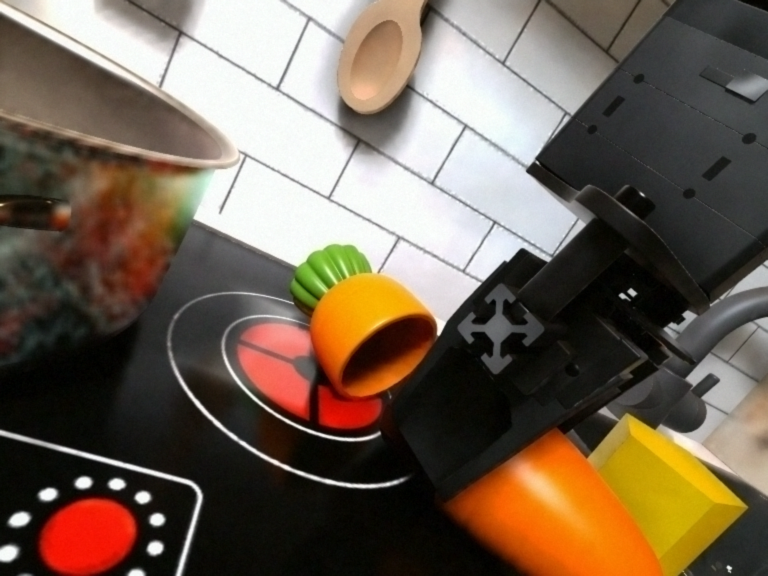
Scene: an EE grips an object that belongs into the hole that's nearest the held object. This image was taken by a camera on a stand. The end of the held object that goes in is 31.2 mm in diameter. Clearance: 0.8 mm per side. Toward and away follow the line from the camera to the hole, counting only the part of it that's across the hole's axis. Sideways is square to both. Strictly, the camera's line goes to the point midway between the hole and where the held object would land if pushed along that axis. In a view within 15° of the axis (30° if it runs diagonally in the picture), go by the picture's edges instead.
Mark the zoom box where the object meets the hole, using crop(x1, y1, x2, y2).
crop(260, 146, 690, 576)
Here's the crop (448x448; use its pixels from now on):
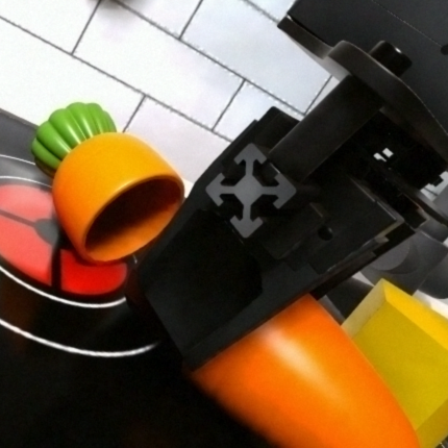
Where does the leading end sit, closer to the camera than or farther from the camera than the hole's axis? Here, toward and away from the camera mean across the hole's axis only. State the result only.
Farther
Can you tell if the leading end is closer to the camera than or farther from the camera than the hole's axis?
Farther
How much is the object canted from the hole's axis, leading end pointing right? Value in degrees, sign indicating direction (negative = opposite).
-11
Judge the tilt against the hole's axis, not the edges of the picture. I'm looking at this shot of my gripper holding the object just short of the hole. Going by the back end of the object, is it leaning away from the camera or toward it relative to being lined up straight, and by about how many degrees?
Toward the camera, 2°
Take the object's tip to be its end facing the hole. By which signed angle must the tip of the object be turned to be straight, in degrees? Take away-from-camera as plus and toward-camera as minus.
-2°
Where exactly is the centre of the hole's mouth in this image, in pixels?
(135, 221)
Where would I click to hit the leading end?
(165, 261)
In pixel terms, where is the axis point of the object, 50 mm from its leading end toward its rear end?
(327, 404)
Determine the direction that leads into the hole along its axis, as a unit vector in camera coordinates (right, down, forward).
[-0.52, -0.62, 0.59]
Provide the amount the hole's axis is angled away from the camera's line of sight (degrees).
62°
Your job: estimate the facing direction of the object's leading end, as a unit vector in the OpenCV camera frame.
[-0.66, -0.48, 0.58]
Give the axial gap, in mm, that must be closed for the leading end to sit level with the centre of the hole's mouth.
13.9 mm
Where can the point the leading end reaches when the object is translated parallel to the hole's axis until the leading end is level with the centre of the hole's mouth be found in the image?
(139, 226)
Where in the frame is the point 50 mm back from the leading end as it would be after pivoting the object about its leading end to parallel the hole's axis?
(297, 437)
